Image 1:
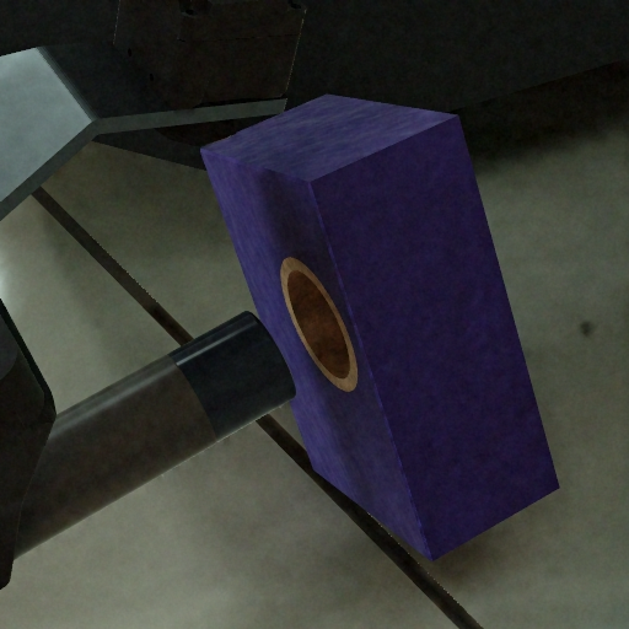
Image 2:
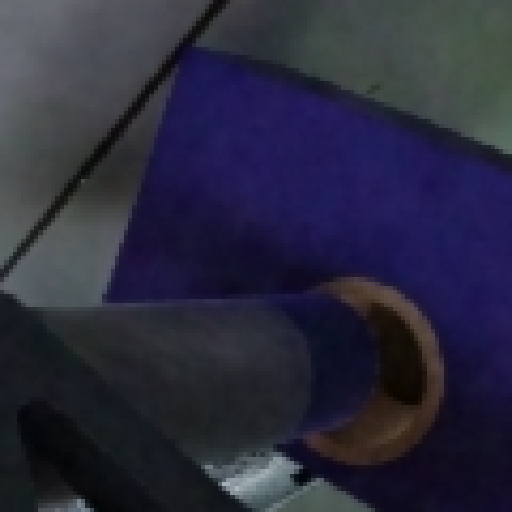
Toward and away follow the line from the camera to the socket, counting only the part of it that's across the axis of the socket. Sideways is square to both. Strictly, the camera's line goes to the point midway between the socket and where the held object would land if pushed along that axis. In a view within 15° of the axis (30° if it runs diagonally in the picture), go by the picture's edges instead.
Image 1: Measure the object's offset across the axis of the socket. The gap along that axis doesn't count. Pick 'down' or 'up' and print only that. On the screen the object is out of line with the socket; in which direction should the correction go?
up
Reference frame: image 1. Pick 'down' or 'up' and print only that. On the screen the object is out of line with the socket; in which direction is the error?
down
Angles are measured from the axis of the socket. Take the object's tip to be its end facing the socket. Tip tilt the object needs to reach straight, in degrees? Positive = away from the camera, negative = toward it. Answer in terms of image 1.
+3.9°
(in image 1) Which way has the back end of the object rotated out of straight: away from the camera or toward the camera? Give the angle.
Away from the camera, 3.9°
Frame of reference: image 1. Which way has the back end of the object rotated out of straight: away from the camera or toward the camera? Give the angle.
Away from the camera, 3.9°
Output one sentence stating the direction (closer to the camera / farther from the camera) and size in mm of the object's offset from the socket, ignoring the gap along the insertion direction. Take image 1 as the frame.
The object is 4.2 mm farther from the camera.
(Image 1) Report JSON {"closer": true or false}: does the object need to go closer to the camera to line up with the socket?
{"closer": true}
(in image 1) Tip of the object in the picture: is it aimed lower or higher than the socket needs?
higher
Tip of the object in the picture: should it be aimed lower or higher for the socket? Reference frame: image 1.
lower
